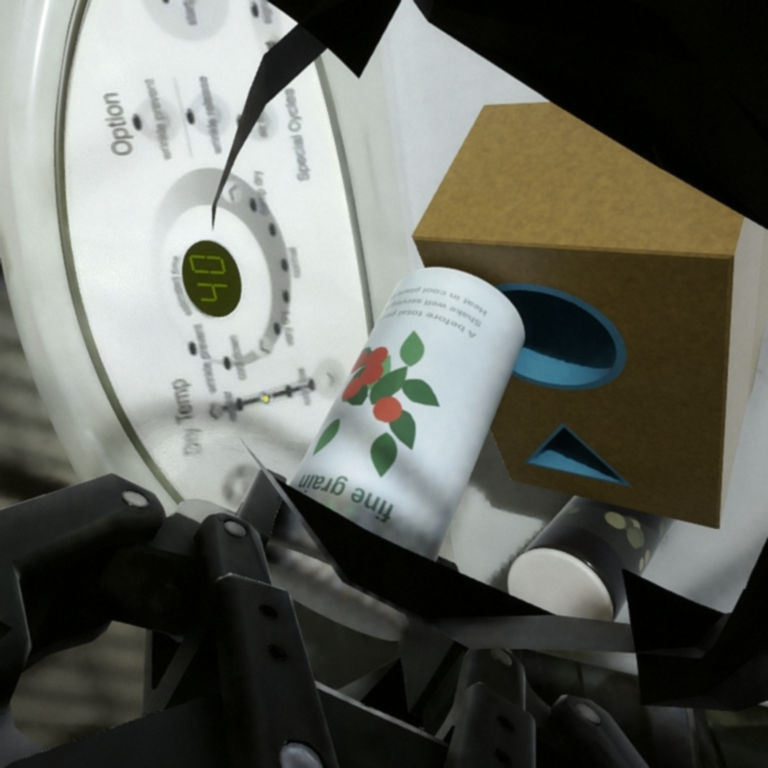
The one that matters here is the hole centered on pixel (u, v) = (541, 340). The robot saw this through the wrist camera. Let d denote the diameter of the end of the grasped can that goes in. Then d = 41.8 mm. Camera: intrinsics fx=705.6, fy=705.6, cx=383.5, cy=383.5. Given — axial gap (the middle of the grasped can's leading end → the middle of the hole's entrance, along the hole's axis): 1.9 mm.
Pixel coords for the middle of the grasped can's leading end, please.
(460, 313)

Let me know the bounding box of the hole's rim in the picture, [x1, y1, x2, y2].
[472, 290, 616, 384]

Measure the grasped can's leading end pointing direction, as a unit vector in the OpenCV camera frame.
[0.41, -0.79, 0.45]

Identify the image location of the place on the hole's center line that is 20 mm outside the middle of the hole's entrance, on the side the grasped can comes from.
(519, 395)

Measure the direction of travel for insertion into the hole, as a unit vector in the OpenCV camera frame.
[0.41, -0.80, 0.44]

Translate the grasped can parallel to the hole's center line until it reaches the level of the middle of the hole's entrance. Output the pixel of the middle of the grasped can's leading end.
(462, 308)

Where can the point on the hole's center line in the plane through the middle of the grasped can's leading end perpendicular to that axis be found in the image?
(539, 345)

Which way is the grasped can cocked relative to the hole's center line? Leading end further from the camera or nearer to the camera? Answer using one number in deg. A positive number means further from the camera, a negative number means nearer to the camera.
0.4
